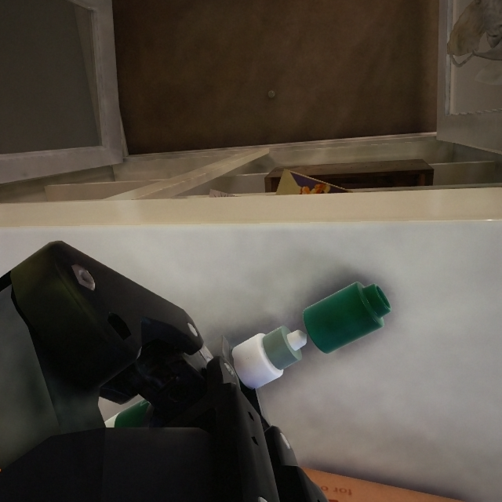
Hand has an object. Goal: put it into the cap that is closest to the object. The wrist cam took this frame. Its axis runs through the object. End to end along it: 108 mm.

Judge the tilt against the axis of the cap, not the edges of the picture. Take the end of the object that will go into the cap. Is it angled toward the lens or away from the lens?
Away from the lens
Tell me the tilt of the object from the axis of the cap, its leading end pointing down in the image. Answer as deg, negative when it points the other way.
-1
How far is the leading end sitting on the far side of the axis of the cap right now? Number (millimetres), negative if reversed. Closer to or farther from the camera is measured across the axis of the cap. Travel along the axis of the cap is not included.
-2.3
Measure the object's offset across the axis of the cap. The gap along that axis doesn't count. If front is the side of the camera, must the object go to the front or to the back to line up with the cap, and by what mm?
To the back, 2.3 mm.
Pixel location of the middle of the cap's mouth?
(316, 331)
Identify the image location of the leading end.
(306, 334)
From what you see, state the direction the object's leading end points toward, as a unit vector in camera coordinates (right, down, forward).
[0.81, -0.52, -0.26]
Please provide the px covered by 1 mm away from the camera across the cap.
0.9
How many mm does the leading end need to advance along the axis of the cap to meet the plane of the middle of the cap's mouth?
3.3 mm
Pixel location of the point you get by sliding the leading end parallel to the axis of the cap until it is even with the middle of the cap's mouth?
(313, 330)
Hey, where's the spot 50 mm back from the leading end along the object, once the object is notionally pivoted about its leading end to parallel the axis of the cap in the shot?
(210, 383)
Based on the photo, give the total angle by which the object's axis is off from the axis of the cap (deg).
7°
